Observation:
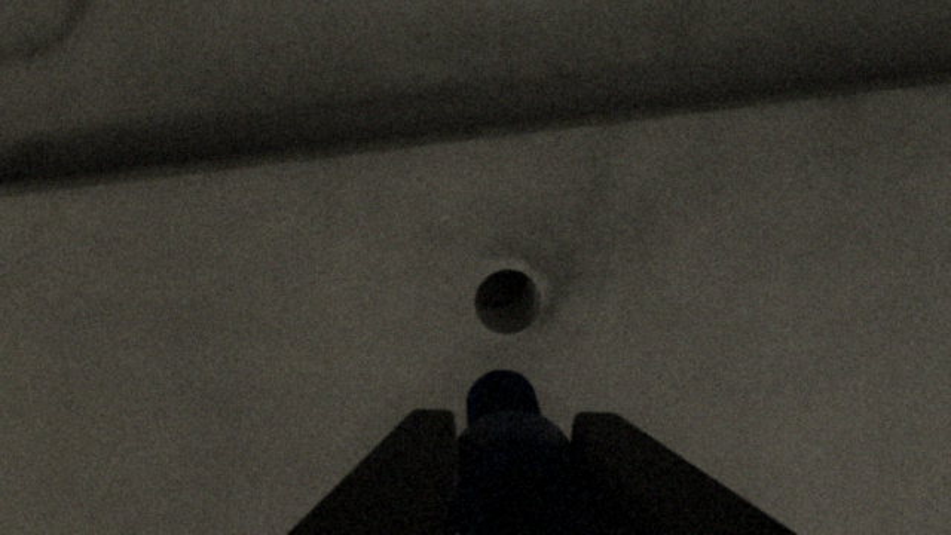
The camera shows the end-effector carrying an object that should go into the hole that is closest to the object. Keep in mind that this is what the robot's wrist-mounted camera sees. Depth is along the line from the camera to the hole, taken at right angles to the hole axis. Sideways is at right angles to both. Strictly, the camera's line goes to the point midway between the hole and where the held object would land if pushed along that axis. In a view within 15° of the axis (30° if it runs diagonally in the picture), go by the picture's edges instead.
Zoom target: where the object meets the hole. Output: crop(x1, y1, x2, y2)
crop(290, 185, 640, 535)
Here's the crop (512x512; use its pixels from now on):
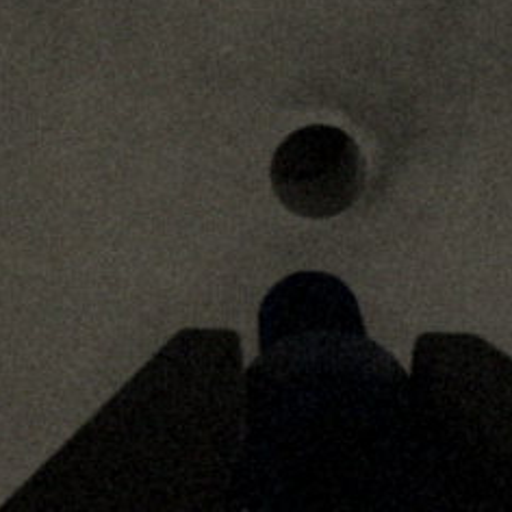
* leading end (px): [308, 317]
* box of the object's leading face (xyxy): [257, 268, 359, 365]
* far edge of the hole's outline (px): [334, 214]
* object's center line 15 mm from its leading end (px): [319, 387]
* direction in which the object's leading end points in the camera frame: [-0.03, -0.21, 0.98]
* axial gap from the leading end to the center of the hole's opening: 25.6 mm
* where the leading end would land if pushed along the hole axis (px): [279, 225]
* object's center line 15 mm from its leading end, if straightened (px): [331, 389]
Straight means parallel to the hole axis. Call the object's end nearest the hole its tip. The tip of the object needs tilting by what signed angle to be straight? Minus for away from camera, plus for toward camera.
+2°
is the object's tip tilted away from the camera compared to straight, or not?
yes
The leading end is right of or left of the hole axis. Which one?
left
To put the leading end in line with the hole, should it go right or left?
right
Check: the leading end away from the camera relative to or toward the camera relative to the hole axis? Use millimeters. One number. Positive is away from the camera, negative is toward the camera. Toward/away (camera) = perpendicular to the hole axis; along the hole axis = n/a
3.5
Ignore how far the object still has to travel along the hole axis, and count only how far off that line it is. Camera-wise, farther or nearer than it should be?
Farther
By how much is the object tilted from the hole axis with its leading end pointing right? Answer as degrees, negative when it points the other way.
3
